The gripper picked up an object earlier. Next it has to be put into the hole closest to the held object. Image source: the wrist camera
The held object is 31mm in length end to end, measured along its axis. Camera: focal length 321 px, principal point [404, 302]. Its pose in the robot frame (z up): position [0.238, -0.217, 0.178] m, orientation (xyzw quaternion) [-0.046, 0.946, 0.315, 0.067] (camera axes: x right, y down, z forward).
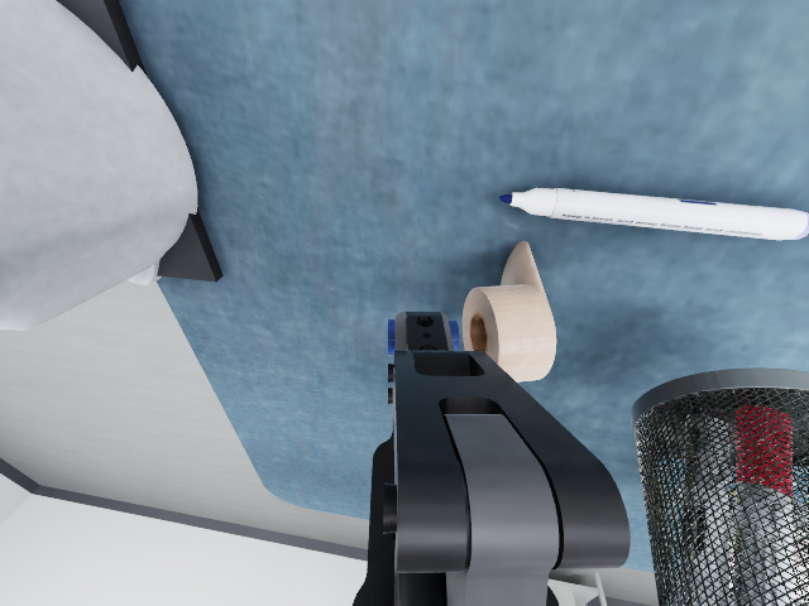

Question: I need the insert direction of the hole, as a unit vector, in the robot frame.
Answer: [-0.95, 0.00, -0.31]
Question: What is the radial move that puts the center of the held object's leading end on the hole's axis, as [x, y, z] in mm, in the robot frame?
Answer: [0.8, 2.7, -2.5]
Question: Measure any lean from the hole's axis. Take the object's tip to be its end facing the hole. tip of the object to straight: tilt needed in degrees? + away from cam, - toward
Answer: +5.4°
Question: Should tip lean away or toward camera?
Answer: away
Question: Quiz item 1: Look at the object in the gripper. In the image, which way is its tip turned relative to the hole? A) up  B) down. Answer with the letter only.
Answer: B
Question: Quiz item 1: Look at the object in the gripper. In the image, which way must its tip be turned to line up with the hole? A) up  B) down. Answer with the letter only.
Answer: A
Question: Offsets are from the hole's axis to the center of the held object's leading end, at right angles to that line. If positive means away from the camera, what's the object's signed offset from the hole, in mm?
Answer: -3.8 mm
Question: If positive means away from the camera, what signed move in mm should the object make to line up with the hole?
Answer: +3.8 mm
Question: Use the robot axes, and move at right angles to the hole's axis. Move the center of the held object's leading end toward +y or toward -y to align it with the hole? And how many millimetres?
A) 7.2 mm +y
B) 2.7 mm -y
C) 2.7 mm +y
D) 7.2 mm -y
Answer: C
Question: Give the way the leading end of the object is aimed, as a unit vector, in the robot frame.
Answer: [-0.98, -0.01, -0.19]
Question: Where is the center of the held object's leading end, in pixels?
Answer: [455, 337]
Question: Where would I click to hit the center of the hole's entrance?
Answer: [477, 335]
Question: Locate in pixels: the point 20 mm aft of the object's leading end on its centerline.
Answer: [412, 337]
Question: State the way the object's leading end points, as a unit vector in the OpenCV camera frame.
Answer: [1.00, 0.00, 0.05]
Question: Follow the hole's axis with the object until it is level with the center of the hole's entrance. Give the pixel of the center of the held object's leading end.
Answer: [480, 335]
